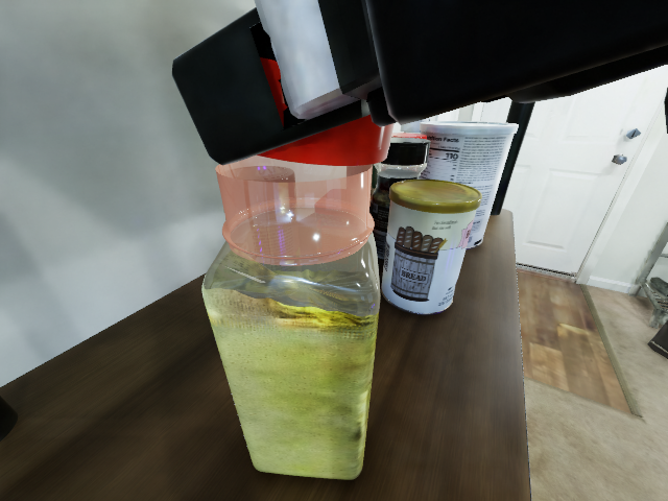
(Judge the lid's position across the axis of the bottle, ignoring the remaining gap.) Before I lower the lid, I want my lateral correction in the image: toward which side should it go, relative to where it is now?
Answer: The left.

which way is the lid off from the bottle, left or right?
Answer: right

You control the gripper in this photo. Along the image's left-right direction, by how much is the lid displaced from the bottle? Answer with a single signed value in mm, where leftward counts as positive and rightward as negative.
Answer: -2 mm

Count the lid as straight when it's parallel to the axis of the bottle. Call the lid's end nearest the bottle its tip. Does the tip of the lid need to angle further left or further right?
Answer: Further right

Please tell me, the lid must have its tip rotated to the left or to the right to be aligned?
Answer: To the right.

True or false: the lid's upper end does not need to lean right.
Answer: true

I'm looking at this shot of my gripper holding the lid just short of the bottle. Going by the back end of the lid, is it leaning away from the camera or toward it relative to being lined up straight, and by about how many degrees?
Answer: Toward the camera, 4.0°

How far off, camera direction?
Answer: 5 mm too far from the camera.
